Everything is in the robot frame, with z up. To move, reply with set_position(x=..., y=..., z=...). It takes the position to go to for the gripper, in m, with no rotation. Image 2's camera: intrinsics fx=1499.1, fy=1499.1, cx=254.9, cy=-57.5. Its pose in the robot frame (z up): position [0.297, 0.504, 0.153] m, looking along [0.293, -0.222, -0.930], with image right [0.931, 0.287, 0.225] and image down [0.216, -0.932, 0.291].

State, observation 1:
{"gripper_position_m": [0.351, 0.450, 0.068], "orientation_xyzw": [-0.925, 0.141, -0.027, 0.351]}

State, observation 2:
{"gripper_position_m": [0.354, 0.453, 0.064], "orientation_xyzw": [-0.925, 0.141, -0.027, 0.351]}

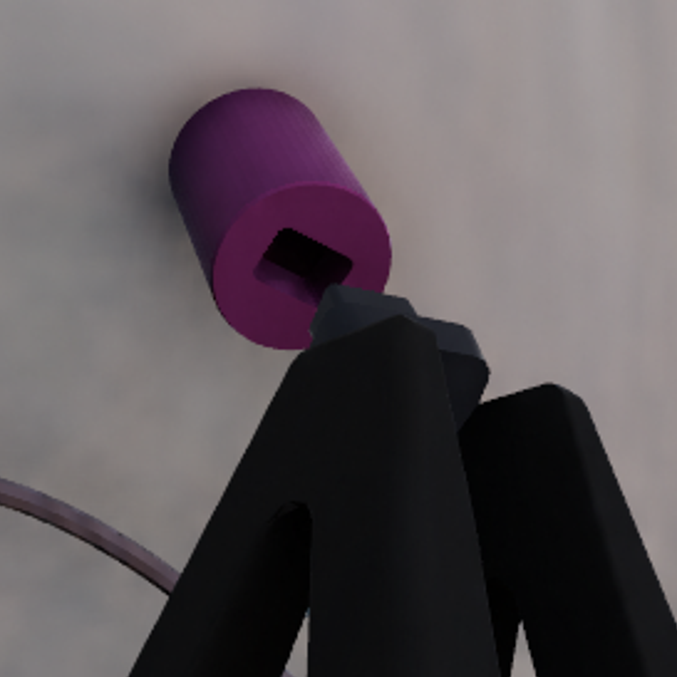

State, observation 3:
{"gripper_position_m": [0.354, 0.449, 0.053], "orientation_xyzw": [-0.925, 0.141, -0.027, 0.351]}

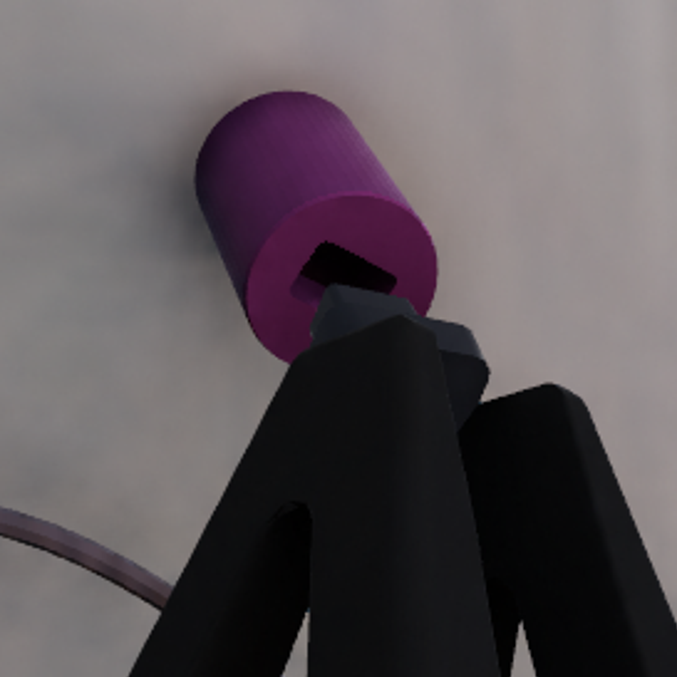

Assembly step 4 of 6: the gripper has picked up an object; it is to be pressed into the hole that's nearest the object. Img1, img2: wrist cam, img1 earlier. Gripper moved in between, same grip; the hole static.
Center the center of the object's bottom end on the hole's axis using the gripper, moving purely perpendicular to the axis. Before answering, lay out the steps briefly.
Now at [0.354, 0.449, 0.053]
Move by [0.004, -0.004, 0.000]
x: 0.354 + 0.004 = 0.358
y: 0.449 - 0.004 = 0.445
z: 0.053 + 0.000 = 0.053
Answer: set_position(x=0.358, y=0.445, z=0.053)
